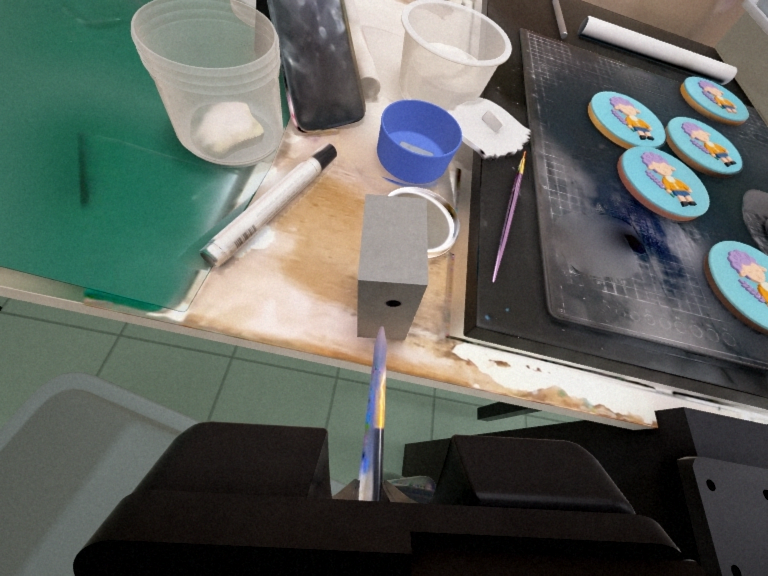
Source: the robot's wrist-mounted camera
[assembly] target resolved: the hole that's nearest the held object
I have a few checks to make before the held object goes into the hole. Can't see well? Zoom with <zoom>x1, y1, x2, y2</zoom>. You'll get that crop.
<zoom>320, 280, 450, 410</zoom>
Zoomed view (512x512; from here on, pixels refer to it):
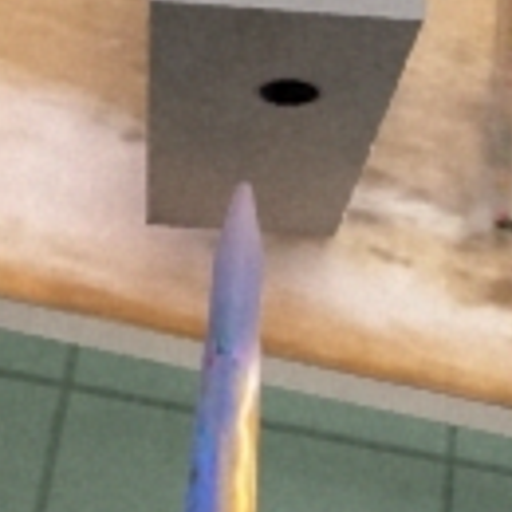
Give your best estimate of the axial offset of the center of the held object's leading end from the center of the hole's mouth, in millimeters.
14.0
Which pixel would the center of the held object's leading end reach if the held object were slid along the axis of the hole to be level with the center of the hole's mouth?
(248, 92)
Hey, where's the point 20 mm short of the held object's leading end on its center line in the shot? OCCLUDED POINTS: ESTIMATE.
(233, 332)
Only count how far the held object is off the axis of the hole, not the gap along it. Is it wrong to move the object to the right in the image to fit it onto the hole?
No
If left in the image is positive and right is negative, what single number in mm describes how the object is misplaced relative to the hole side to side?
+5.6 mm
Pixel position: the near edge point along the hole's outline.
(289, 79)
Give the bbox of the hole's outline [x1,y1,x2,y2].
[258, 79, 318, 105]
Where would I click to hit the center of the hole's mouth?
(288, 93)
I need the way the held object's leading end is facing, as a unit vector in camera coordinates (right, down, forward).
[0.06, -0.88, 0.46]
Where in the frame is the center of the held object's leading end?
(243, 185)
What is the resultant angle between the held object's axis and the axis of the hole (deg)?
1
